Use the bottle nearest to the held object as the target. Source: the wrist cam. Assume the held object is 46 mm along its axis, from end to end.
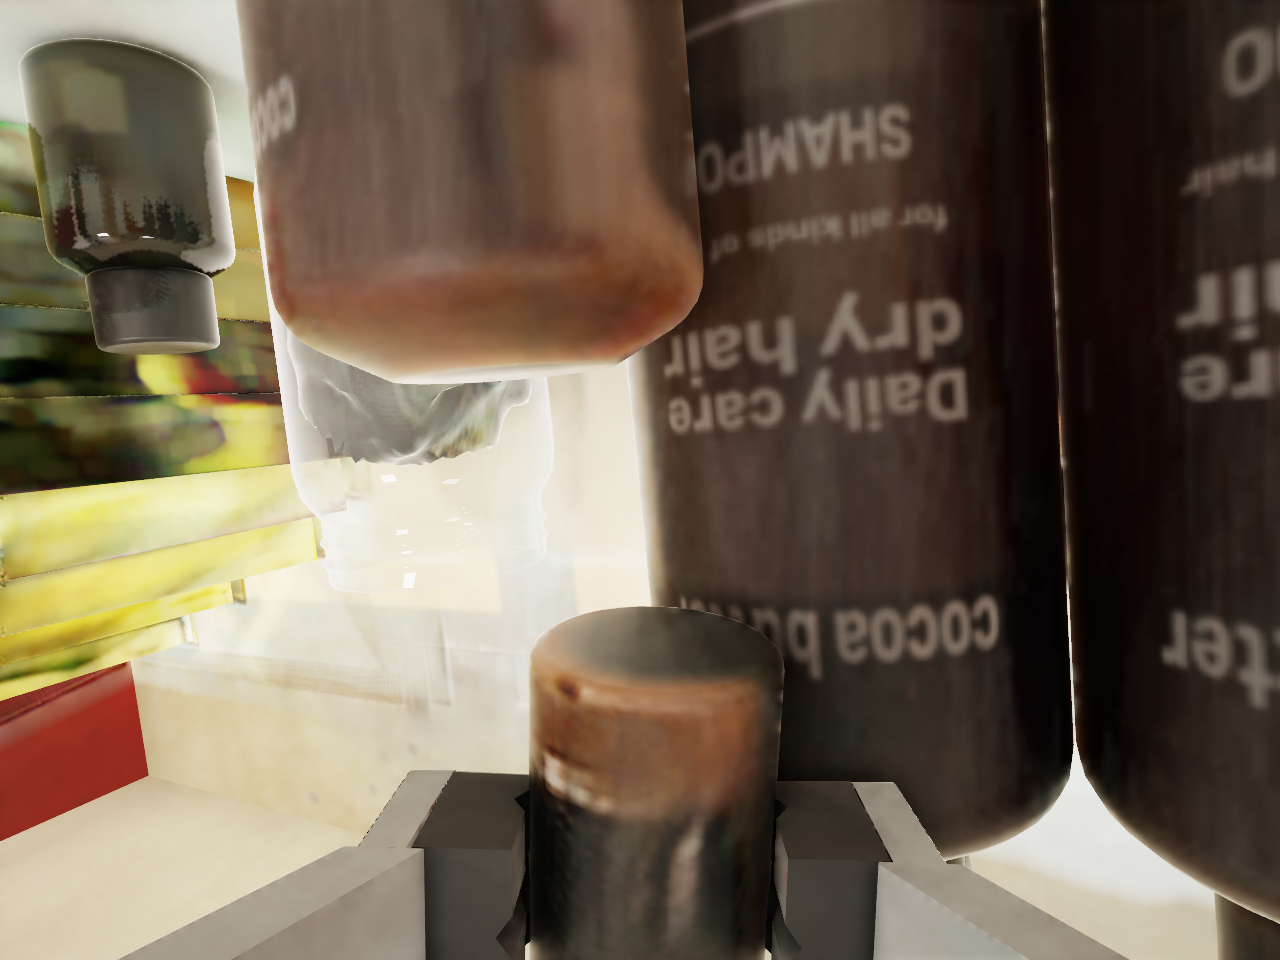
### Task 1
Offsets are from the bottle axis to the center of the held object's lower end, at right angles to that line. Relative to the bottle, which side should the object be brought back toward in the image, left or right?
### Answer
Left
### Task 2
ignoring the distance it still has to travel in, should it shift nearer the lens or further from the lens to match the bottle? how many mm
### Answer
further from the lens, 1.9 mm
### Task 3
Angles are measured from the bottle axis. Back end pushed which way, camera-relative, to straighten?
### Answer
Toward the camera.
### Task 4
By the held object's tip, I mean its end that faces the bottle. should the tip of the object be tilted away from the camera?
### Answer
yes
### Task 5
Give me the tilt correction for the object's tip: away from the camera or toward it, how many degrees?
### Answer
Away from the camera, 4°
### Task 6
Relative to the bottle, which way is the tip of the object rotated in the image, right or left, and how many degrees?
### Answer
Right, 7 degrees
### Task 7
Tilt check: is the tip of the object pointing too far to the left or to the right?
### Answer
right
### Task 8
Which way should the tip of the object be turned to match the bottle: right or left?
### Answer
Left
